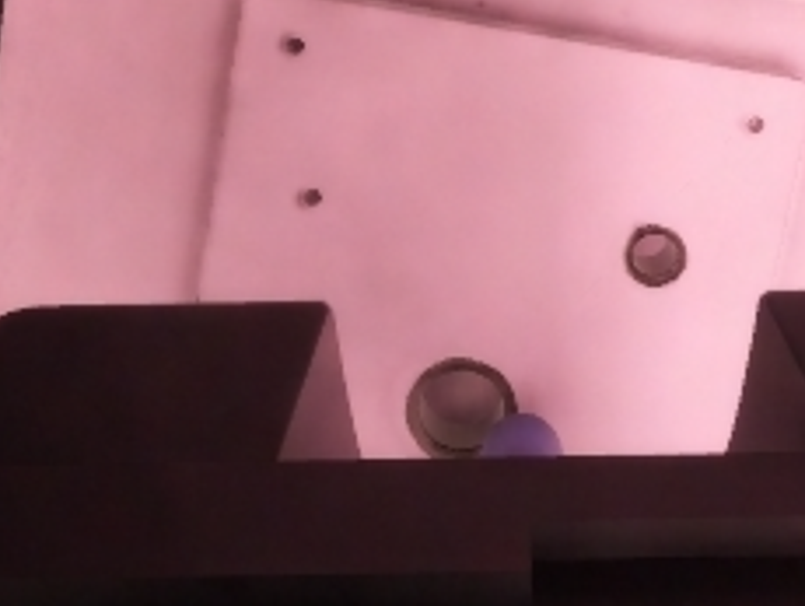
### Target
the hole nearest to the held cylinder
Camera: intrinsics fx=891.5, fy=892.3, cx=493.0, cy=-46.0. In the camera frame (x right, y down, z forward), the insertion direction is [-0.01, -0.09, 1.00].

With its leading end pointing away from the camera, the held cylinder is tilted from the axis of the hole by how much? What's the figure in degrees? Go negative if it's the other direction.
+21

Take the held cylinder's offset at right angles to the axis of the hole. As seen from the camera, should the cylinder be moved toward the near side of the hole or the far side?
near

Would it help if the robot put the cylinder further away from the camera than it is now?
No

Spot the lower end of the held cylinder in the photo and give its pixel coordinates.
(522, 458)

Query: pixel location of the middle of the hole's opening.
(461, 411)

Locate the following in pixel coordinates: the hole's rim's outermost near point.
(461, 370)

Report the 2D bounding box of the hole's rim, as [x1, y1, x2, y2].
[419, 370, 504, 451]

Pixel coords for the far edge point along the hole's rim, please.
(462, 451)

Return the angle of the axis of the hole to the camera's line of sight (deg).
32 degrees

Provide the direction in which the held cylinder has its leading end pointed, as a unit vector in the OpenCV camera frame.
[0.01, 0.27, 0.96]

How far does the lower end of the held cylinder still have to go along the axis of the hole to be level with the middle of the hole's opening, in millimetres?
6.7 mm

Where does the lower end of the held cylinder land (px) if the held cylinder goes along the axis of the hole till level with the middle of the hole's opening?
(520, 436)

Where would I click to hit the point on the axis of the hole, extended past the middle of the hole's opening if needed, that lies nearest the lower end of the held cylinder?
(460, 432)
